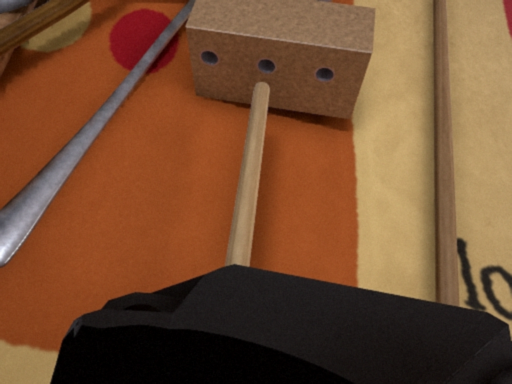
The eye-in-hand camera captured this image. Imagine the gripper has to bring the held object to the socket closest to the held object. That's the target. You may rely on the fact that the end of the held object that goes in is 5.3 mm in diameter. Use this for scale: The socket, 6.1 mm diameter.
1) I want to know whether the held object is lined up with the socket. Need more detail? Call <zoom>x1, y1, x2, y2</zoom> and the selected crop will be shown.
<zoom>190, 0, 340, 150</zoom>
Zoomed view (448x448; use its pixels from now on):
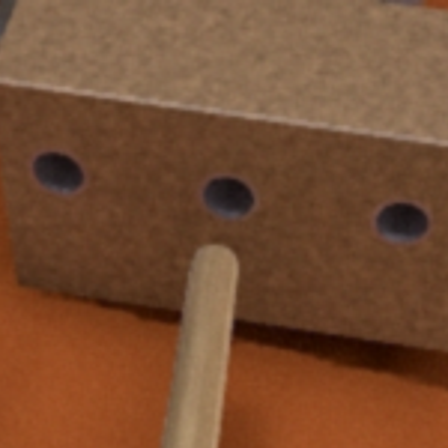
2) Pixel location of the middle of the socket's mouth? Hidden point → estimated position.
(228,197)
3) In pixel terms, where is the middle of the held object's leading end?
(215,258)
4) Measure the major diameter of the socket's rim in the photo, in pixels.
52 px
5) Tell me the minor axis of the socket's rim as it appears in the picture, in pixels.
39 px
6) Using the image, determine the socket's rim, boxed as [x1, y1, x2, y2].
[203, 177, 254, 217]
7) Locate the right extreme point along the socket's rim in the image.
(253,204)
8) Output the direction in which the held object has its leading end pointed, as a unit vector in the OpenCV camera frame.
[0.11, -0.85, 0.52]
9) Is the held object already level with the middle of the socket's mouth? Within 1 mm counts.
no
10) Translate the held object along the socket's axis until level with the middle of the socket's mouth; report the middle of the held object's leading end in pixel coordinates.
(237,168)
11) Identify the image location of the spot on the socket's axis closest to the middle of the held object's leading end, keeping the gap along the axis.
(207,286)
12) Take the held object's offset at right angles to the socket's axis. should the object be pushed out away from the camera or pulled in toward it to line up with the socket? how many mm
pushed out away from the camera, 4.7 mm
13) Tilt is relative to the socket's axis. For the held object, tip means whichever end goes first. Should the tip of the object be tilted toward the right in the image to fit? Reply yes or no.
yes
